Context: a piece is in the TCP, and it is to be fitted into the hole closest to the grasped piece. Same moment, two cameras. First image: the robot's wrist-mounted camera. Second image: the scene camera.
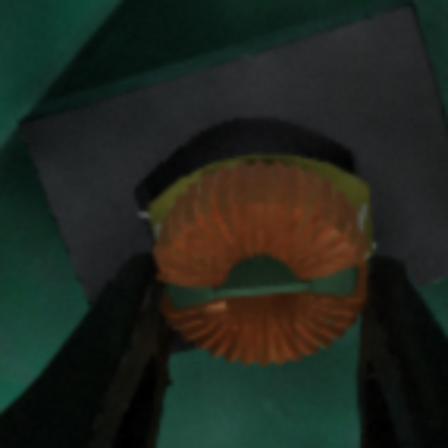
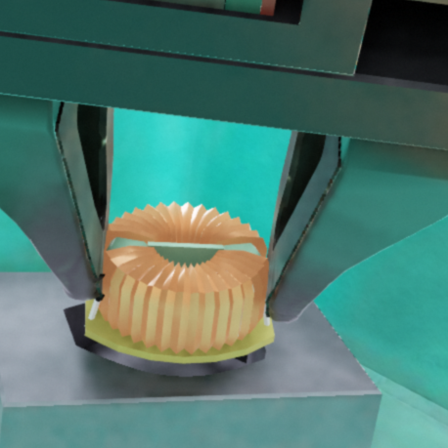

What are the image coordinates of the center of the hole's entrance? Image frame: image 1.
(256, 211)
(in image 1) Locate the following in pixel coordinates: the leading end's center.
(261, 234)
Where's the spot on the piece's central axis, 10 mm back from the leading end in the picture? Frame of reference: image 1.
(258, 270)
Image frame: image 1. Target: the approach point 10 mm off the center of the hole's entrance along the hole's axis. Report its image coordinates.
(255, 235)
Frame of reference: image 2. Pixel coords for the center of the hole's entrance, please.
(168, 331)
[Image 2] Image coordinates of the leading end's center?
(175, 316)
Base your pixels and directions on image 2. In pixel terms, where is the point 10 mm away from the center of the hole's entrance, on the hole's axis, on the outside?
(175, 282)
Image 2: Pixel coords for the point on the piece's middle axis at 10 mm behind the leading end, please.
(180, 269)
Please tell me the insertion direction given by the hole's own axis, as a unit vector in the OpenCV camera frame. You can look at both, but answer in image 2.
[-0.15, 0.92, 0.36]
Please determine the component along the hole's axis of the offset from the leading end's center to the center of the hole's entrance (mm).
4.4
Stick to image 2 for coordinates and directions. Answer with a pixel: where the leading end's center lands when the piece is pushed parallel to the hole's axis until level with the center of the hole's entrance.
(172, 338)
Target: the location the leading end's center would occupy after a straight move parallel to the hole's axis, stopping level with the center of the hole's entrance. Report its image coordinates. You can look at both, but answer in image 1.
(261, 224)
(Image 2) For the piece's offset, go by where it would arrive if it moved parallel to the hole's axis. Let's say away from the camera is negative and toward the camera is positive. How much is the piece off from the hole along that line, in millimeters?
+2.2 mm
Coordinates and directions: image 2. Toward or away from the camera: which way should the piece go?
Away from the camera
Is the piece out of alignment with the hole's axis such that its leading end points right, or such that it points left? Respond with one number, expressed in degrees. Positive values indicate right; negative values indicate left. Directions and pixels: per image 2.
2
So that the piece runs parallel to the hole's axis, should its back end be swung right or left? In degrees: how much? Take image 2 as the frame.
2° right
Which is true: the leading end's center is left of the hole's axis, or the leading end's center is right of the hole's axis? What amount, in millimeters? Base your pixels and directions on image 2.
0.8 mm right
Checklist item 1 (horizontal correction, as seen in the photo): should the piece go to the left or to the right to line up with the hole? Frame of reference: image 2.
Left
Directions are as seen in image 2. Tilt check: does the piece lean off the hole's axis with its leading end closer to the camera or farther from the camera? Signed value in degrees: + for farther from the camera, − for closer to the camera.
9
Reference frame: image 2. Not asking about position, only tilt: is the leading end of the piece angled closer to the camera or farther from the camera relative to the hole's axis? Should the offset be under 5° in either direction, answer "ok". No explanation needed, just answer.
farther
